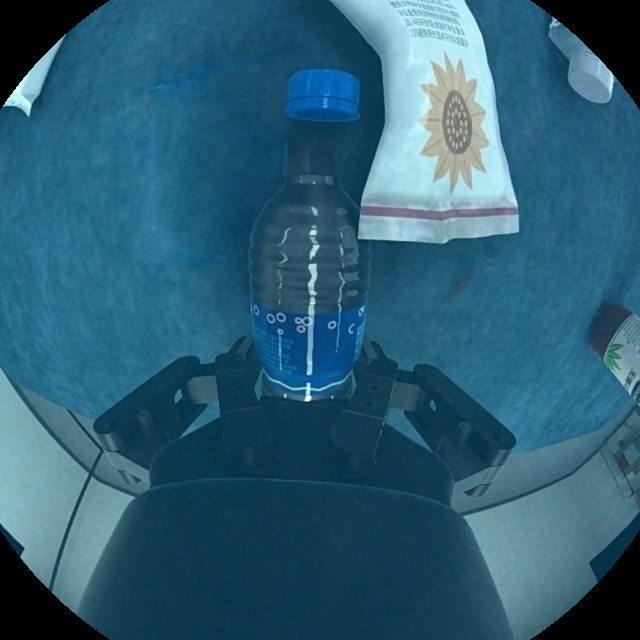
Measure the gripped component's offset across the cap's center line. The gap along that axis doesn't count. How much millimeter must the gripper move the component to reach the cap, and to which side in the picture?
2.7 mm to the right
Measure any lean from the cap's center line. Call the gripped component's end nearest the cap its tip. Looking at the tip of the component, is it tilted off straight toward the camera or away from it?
Away
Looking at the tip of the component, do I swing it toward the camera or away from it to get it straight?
Toward
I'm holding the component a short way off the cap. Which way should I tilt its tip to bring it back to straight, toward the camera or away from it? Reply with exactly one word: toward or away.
toward
